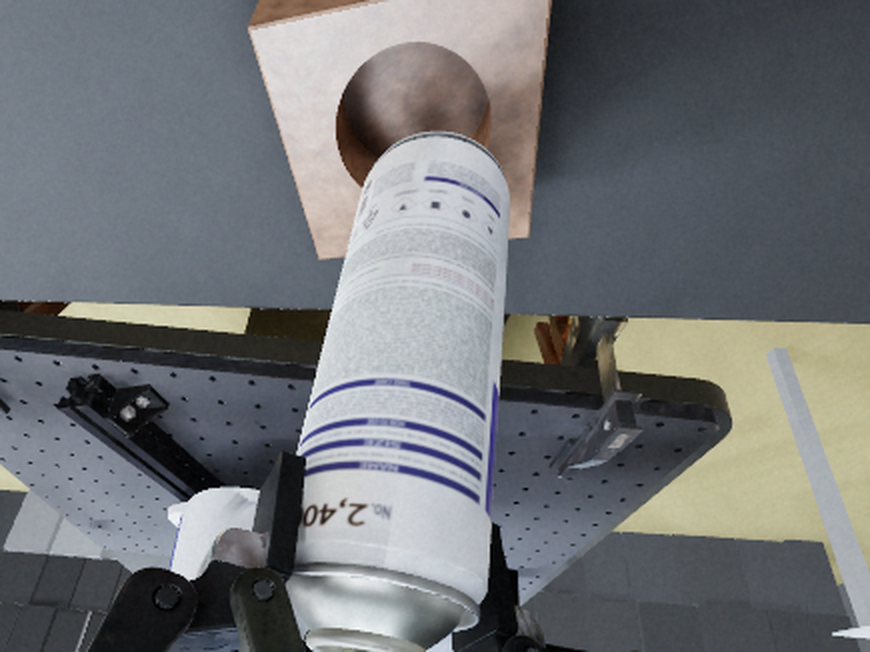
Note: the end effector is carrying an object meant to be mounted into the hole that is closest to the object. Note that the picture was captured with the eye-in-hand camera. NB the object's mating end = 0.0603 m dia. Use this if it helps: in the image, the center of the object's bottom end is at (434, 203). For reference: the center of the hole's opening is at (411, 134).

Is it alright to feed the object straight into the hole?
No. Swing the object's rear end 4° right, pivoting on its leading end. Shift the object 11.1 mm left and 18.2 mm toward the camera. Then slide it straight in.

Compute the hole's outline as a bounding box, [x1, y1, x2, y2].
[335, 42, 491, 206]

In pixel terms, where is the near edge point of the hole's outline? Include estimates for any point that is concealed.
(416, 41)

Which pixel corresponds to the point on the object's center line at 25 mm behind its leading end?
(428, 246)

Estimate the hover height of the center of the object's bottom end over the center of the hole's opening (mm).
16.2

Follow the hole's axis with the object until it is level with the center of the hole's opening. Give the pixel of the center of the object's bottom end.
(435, 179)
